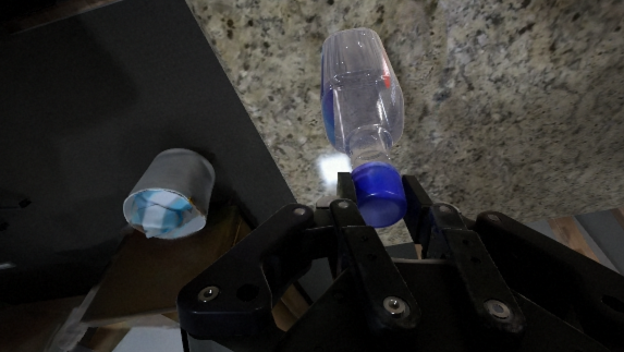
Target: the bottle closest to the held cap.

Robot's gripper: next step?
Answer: Move the held cap 2 mm to the far side. Then push it straight on.
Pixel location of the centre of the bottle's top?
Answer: (371, 164)
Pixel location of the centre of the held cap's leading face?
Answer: (373, 181)
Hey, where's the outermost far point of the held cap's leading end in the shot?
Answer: (377, 198)
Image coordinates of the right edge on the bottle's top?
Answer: (391, 160)
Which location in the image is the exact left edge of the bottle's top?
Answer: (351, 167)
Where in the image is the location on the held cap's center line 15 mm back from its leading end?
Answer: (377, 200)
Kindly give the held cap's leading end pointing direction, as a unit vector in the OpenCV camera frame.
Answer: [0.00, -0.64, 0.77]
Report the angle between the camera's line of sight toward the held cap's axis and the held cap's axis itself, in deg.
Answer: 45
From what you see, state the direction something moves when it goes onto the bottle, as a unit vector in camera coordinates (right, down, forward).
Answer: [-0.01, -0.65, 0.76]
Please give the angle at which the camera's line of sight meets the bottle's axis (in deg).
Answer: 43
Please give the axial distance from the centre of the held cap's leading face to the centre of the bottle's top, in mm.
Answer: 17
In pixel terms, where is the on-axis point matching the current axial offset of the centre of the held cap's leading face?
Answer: (374, 183)
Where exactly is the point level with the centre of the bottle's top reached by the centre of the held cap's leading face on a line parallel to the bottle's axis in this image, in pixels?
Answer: (370, 161)
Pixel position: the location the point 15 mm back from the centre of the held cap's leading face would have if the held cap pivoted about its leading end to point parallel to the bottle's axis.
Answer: (377, 201)
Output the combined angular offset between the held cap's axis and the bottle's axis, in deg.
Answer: 1
